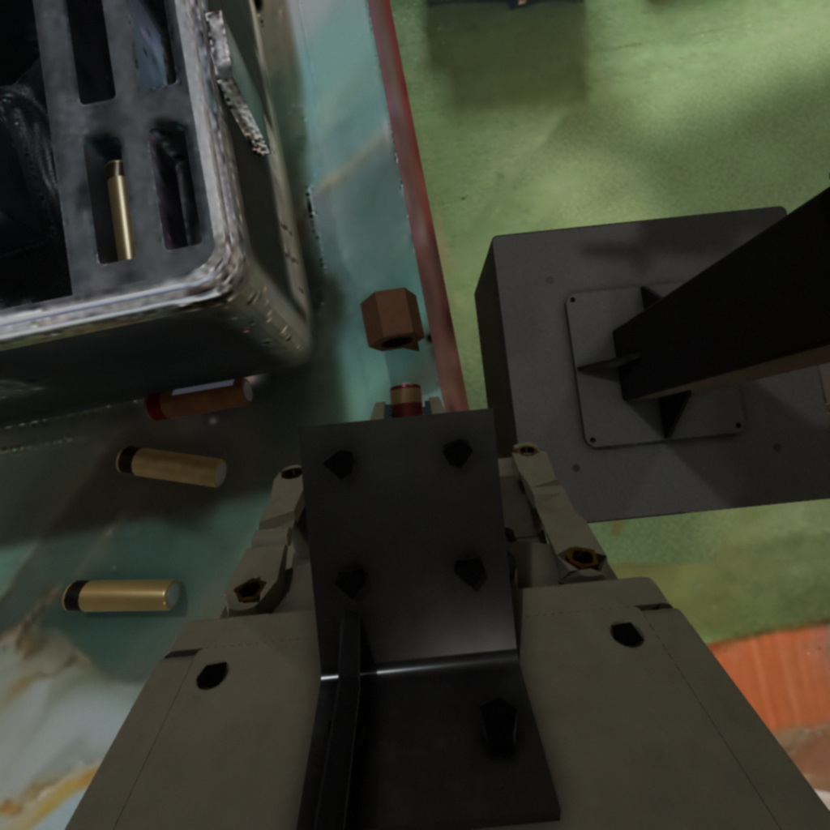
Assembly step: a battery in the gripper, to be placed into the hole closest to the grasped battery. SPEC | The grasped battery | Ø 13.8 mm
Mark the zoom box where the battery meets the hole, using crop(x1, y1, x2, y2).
crop(340, 320, 480, 460)
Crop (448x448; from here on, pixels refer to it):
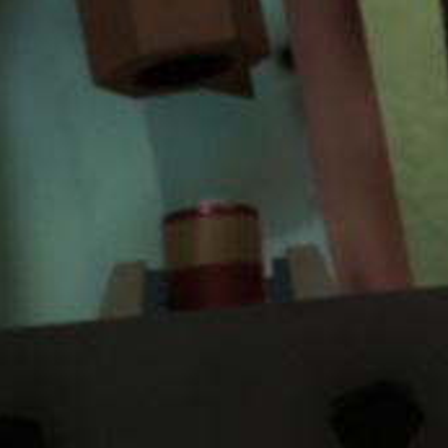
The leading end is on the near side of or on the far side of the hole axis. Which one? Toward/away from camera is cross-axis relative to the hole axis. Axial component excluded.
near side
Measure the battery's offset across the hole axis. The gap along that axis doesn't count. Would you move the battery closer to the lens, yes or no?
No
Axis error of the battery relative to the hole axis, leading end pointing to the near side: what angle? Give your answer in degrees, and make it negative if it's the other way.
1
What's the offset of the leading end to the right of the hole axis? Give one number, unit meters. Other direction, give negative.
-0.0001
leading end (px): (208, 202)
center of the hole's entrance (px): (183, 71)
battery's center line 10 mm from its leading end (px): (215, 272)
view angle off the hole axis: 74°
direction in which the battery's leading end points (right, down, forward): [-0.09, -0.99, 0.09]
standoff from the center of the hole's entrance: 0.0200 m
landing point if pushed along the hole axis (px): (181, 65)
